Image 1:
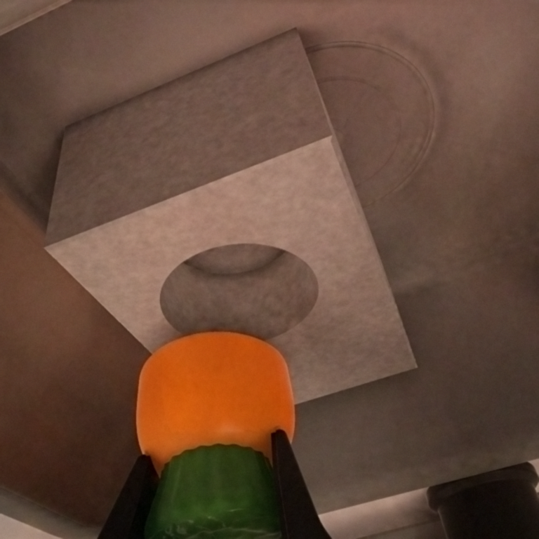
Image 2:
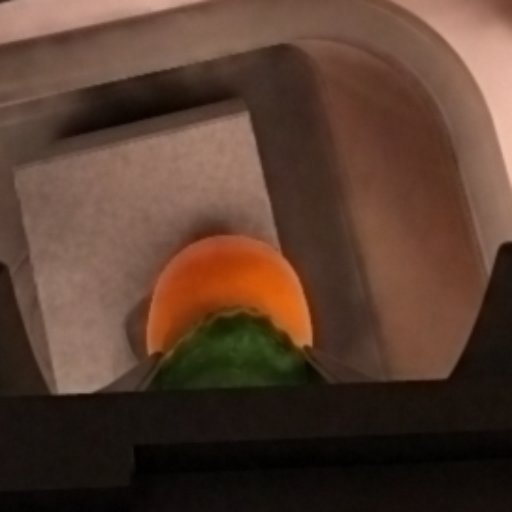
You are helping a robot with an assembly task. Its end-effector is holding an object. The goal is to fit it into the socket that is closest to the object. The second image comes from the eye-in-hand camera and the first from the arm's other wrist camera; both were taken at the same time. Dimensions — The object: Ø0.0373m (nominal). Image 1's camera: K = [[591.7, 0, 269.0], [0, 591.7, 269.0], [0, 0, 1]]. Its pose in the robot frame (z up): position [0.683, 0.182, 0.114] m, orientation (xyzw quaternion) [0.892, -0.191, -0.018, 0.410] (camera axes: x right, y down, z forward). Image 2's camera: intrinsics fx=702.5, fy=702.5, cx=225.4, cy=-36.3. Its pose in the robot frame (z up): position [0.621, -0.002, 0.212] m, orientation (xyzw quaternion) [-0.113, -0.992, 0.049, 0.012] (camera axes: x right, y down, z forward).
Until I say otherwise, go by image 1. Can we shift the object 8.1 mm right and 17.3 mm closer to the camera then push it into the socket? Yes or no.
No. Tilt the object's tail end 3° farther from the camera, pivoting on its leading end. Then make that move, and slide it straight in.
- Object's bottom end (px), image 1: (214, 377)
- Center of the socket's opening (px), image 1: (240, 299)
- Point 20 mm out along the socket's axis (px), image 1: (248, 369)
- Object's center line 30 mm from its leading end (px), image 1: (222, 492)
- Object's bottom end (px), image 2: (228, 310)
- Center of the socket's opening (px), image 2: (187, 360)
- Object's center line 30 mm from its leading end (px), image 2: (230, 376)
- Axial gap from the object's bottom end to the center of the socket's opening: 10.1 mm
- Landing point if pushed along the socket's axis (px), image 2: (228, 294)
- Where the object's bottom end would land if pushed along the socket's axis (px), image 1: (211, 343)
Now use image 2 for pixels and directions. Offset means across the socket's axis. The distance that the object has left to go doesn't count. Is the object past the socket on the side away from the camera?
No
